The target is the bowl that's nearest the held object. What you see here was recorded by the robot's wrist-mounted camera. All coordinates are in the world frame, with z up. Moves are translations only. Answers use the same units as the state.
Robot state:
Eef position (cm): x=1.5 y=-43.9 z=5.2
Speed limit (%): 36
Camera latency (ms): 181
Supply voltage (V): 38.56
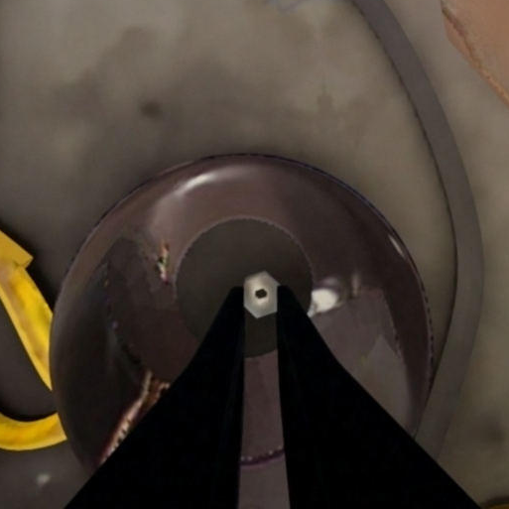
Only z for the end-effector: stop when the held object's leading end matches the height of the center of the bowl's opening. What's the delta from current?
x=0.0 y=0.0 z=-0.2
